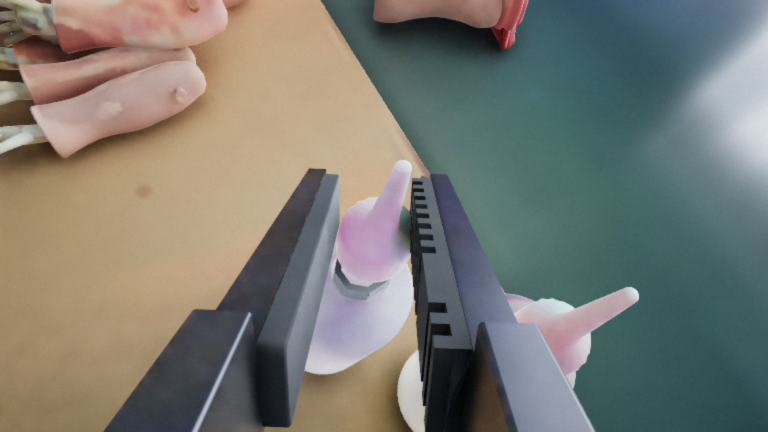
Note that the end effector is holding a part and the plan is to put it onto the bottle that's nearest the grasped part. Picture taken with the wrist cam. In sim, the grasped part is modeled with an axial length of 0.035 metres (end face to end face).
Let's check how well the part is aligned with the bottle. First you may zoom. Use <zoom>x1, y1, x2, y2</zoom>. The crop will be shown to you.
<zoom>250, 120, 480, 350</zoom>
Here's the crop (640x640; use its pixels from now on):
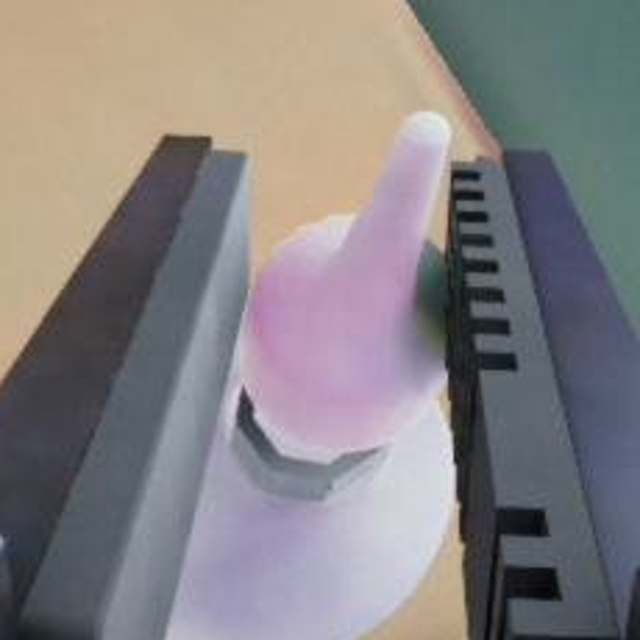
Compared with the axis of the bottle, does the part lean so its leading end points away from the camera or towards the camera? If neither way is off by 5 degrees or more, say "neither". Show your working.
Leading end at (339, 357)
30 mm back along its center line: (404, 168)
If it were straight, that would be at (399, 174)
The difference has a component of 7.4 px away from the camera
At about 14.28 px/mm, that's 7.4 / 14.28 = 0.5 mm
Its back end leans asin(0.5 / 30) = 1° that way, so its leading end points towards the camera
So: neither
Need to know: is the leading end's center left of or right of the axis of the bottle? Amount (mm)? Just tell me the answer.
right, 0.8 mm
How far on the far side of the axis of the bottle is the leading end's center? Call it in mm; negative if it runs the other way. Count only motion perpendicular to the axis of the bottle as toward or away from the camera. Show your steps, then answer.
Leading end at (339, 357), bottle at (312, 405)
Gap along the axis ≈ 1.5 mm
Pushed straight on, it lands at (336, 364)
Its miss has a component of 46.0 px away from the camera
Scale that way ≈ 11.55 px/mm
Offset = 46.0 / 11.55 = 4.0 mm
So: 4.0
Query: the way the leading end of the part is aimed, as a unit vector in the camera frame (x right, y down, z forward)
[-0.16, 0.44, 0.88]
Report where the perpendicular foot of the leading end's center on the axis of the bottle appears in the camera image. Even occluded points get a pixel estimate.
(314, 398)
